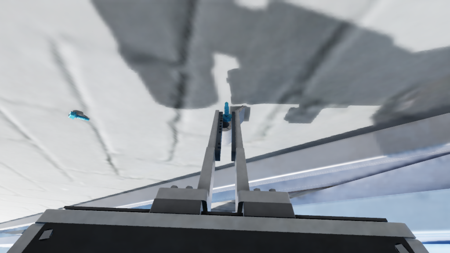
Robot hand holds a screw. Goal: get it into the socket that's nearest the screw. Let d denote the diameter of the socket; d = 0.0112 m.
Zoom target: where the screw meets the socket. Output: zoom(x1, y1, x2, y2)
zoom(170, 50, 270, 150)
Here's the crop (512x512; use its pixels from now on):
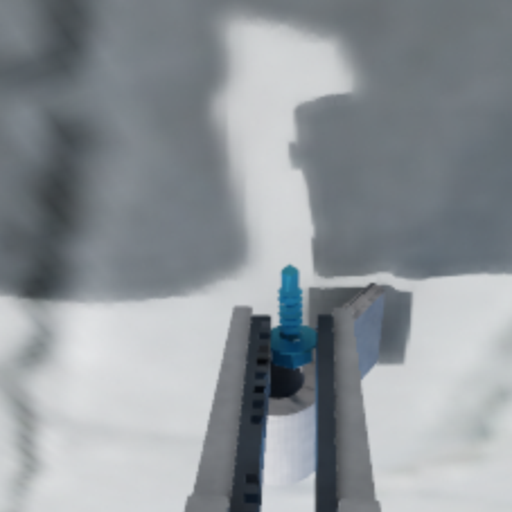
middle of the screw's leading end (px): (291, 358)
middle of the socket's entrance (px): (277, 376)
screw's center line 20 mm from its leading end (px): (289, 267)
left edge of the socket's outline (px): (249, 377)
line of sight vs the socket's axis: 39°
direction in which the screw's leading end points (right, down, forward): [0.02, 0.81, 0.58]
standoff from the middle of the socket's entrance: 0.0063 m
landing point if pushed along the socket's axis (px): (291, 378)
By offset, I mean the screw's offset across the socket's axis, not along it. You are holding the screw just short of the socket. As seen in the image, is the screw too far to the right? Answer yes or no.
Yes
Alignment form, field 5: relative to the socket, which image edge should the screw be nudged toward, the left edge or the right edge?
Left edge
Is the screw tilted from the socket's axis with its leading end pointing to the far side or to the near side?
near side
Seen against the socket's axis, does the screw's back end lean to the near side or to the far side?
far side
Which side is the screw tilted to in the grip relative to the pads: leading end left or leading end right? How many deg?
right, 2°
